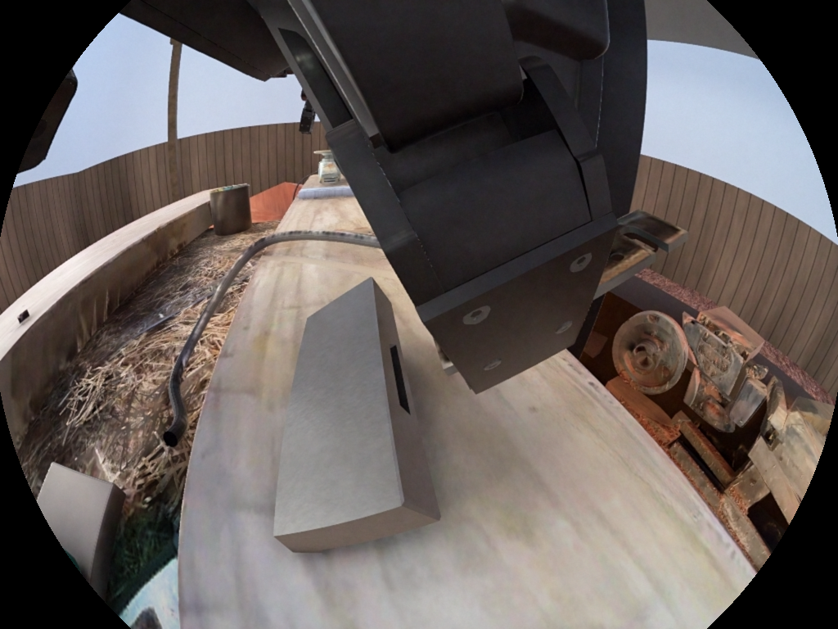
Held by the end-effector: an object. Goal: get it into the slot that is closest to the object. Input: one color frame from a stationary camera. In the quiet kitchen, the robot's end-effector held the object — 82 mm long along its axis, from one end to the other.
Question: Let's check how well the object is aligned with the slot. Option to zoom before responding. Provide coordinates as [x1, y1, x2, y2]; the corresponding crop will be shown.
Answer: [220, 50, 700, 530]
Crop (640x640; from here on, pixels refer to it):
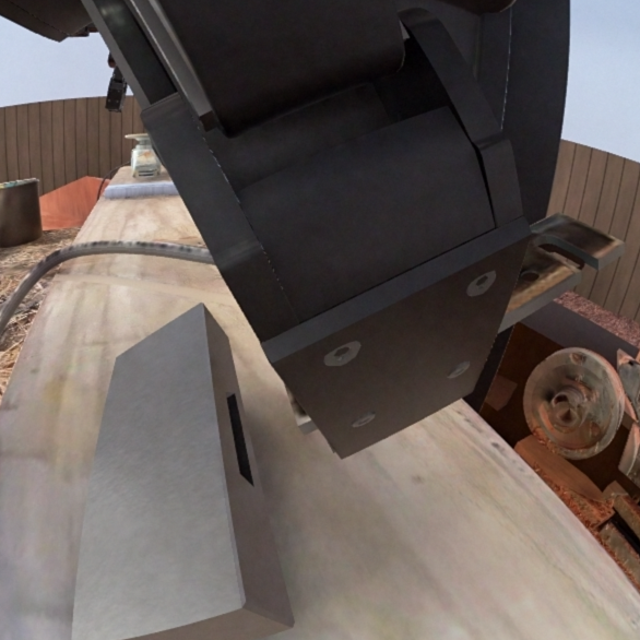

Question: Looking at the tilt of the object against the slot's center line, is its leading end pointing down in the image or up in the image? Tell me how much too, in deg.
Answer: 3° up

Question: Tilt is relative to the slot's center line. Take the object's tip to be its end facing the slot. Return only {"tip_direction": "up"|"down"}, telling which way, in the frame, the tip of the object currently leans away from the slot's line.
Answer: {"tip_direction": "up"}
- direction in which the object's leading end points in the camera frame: [-0.88, 0.45, 0.12]

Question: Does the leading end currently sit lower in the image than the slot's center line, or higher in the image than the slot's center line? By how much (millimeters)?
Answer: 3 mm higher

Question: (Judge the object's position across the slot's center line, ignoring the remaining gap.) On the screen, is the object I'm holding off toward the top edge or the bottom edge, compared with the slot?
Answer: top
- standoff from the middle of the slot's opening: 13 mm
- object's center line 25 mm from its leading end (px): [396, 329]
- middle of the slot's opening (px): [237, 428]
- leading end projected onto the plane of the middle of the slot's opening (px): [230, 416]
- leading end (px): [285, 385]
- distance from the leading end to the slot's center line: 3 mm
